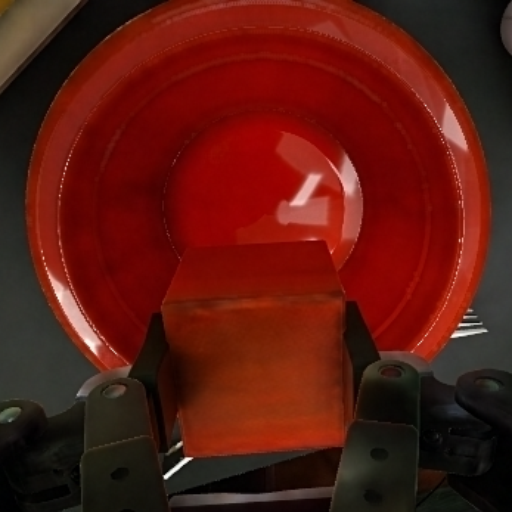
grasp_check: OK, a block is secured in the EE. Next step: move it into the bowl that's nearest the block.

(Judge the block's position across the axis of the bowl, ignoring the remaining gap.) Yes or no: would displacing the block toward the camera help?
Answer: Yes
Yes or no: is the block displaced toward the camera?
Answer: No
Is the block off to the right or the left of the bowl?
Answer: It's off to the left.
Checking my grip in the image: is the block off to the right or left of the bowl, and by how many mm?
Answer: Left, 1.9 mm
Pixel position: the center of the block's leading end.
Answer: (261, 308)
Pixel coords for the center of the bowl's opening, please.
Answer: (265, 246)
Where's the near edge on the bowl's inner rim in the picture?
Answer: (260, 28)
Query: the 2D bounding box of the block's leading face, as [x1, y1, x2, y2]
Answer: [185, 238, 328, 373]
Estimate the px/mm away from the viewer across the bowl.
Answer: 2.5
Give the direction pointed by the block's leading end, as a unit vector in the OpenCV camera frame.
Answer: [-0.06, -0.39, 0.92]
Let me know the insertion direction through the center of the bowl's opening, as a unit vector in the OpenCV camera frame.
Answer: [-0.07, -0.41, 0.91]
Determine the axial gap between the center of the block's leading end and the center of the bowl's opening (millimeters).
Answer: 26.9 mm
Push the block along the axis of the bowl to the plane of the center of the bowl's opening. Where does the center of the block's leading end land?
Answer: (260, 279)
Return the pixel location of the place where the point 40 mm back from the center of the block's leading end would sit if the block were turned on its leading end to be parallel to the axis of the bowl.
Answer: (261, 371)
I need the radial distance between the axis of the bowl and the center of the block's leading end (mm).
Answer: 13.4 mm
